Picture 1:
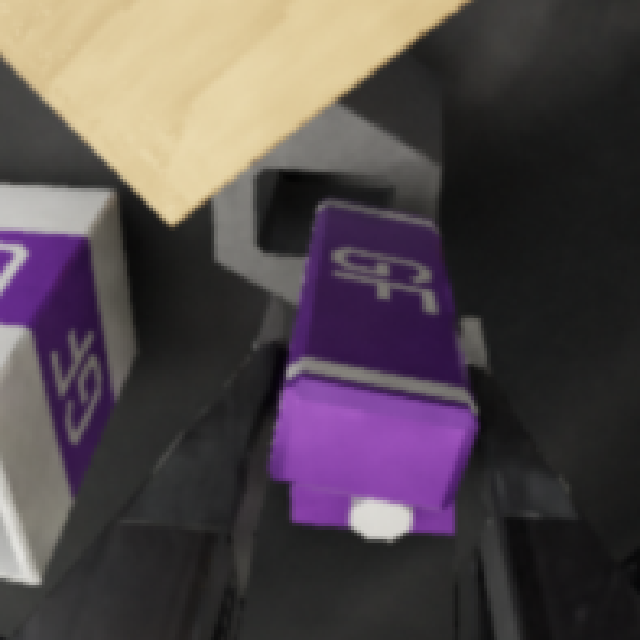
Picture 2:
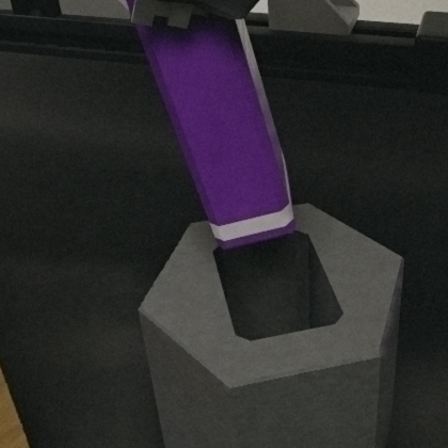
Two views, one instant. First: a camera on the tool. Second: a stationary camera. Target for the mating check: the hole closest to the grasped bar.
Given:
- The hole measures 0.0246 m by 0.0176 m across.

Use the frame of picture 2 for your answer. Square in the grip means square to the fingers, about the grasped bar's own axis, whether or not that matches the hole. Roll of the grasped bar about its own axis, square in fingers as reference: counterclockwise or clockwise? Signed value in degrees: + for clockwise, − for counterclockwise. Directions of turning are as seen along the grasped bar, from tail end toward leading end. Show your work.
Across its leading end, its midline runs from [219, 220] to [293, 202]
Square in the fingers, that would run from [220, 222] to [292, 199]
So it's rolled about 7° clockwise
So: 7
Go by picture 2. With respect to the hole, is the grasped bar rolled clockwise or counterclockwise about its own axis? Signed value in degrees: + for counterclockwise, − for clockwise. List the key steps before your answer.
Across its leading end, its midline runs from [219, 220] to [293, 202]
Matched to the hole, that would run from [220, 223] to [292, 198]
So it's rolled about 9° clockwise
So: -9
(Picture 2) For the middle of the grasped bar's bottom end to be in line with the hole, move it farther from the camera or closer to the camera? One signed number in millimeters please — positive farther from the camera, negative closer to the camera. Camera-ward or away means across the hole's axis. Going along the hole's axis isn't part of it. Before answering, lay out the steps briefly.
Picture 2: leading end at [256, 211], hole at [274, 280]
Picture 1: leading end at [371, 240], hole at [323, 216]
Let g be the gap along the axis, d the offset away from picture 2's camera, and s the offset to the right in picture 2
s ≈ -2.4 mm
In picture 2 it looks 12.0 mm out along the axis: 0.74 g + 0.67 d + 0.01 s = 12.0
In picture 1 it looks 8.8 mm across the axis (right is positive): 1.0 d - 0.02 s = 8.8
Solving: g = 8.3 mm, d = 8.8 mm
So: -8.8
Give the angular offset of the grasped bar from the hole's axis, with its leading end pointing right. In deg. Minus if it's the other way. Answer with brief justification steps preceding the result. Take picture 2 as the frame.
Leading end at [256, 211]
30 mm back along its center line: [204, 54]
If it were straight, that would be at [245, 49]
The difference has a component of 41.4 px left
At about 6.73 px/mm, that's 41.4 / 6.73 = 6.2 mm
Its tail end leans asin(6.2 / 30) = 12° that way, so its leading end points right
So: 12
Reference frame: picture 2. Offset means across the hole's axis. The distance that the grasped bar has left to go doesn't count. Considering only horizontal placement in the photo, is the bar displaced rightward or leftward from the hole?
It's displaced leftward.
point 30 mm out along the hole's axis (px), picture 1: [301, 316]
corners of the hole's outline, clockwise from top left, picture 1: [253, 167], [396, 177], [389, 263], [255, 253]
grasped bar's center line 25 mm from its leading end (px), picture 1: [371, 301]
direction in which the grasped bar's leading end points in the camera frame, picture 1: [0.01, -0.35, 0.94]
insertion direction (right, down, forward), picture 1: [0.07, -0.53, 0.85]
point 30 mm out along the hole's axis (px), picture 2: [266, 127]
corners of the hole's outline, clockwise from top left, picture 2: [210, 245], [305, 228], [347, 321], [237, 343]
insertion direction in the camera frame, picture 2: [0.05, 0.81, 0.59]
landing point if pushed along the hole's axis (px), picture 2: [258, 248]
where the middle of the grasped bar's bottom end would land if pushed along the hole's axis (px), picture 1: [374, 216]
